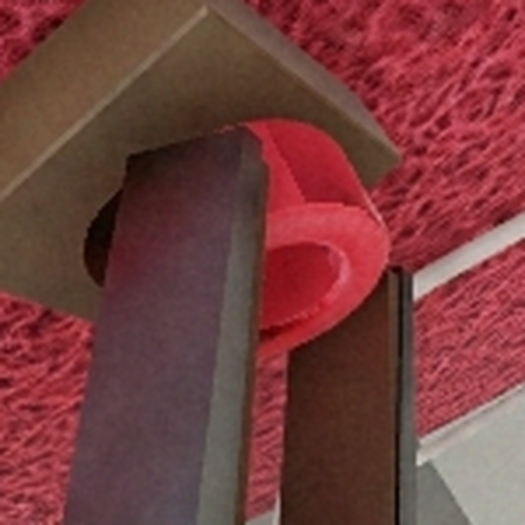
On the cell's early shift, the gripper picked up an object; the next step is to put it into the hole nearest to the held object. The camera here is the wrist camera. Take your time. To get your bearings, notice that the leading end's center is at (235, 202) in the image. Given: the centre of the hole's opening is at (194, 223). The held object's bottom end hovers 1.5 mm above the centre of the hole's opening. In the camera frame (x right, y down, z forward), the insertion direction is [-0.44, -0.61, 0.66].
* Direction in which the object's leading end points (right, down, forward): [-0.36, -0.61, 0.71]
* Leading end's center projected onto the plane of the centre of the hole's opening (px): (231, 194)

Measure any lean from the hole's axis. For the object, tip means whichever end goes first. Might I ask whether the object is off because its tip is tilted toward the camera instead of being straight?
No
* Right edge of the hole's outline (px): (297, 166)

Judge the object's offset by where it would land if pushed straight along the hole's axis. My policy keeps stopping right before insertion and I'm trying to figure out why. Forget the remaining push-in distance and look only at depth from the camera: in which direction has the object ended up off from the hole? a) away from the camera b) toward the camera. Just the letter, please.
b
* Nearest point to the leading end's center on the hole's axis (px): (199, 231)

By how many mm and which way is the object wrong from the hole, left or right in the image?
6.1 mm right

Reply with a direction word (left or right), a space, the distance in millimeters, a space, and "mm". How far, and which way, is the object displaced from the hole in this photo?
right 6.1 mm
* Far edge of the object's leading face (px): (265, 259)
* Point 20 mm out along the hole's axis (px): (259, 340)
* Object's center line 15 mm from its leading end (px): (276, 289)
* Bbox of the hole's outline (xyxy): [83, 138, 300, 298]
